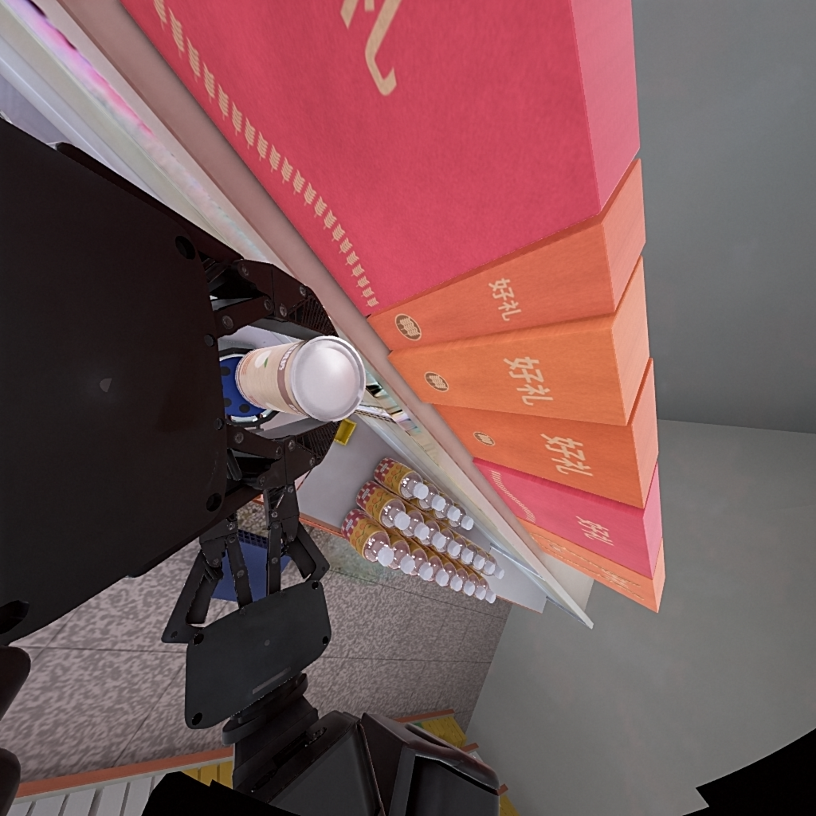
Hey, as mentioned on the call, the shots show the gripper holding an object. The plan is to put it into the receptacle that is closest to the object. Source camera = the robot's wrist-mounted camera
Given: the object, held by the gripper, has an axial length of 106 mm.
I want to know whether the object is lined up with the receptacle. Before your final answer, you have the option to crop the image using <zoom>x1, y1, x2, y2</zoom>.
<zoom>160, 280, 360, 480</zoom>
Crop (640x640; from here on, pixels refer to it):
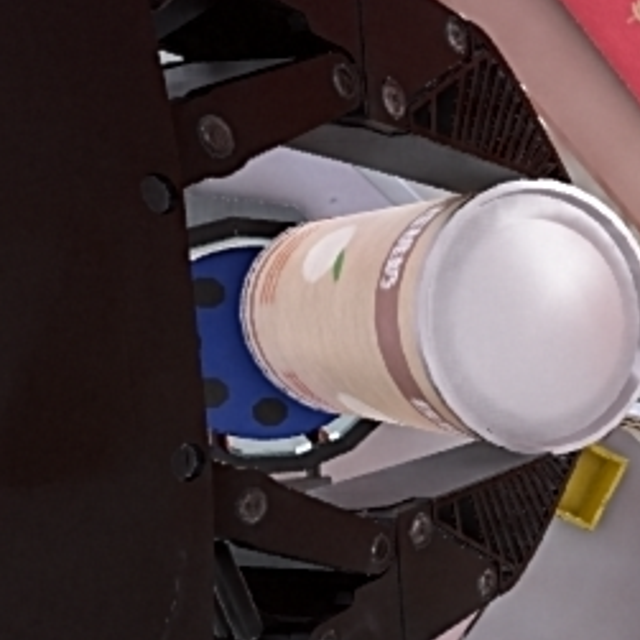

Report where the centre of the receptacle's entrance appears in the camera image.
(268, 348)

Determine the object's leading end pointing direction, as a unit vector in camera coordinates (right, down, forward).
[-0.78, -0.08, 0.62]

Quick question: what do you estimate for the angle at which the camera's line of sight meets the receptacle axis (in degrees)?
4°

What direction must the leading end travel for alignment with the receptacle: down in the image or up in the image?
down

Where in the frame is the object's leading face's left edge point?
(240, 317)

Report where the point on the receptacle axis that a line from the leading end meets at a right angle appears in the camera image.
(270, 349)

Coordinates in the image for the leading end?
(356, 317)

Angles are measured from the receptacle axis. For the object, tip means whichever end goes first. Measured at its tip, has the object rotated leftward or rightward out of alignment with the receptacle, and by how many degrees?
Leftward, 14°

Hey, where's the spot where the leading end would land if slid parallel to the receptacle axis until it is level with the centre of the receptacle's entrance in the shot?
(351, 317)

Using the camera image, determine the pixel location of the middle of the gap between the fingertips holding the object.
(536, 319)

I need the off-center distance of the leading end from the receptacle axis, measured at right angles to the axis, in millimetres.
25 mm
